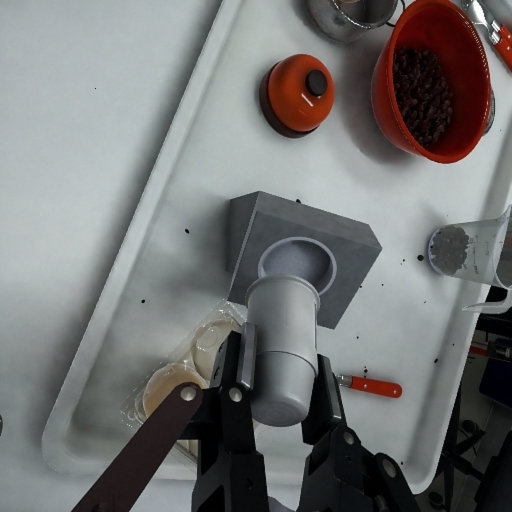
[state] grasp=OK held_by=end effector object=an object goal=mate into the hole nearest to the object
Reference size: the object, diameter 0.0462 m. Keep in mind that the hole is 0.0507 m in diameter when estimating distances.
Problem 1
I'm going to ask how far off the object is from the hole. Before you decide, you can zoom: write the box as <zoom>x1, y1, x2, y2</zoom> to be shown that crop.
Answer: <zoom>150, 210, 390, 450</zoom>
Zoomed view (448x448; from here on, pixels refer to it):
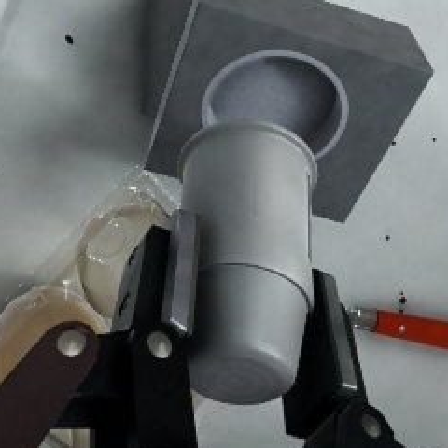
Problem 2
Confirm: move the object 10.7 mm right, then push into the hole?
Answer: No. Swing the object's rear end 3 degrees right and 5 degrees towards the camera, pivoting on its leading end. Then make that move, and guide it straight in.
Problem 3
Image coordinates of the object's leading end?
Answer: (246, 169)
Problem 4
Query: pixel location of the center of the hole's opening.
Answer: (274, 114)
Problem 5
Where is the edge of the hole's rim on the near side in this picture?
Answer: (271, 56)
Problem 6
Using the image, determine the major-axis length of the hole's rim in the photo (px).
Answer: 134 px
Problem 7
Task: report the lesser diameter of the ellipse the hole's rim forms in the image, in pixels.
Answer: 110 px
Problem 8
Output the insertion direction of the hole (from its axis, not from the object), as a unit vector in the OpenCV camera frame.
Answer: [0.06, -0.52, 0.85]
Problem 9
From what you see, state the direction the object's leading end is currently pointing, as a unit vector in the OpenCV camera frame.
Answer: [0.11, -0.59, 0.80]
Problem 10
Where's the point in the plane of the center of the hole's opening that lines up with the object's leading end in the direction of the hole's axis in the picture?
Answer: (245, 115)
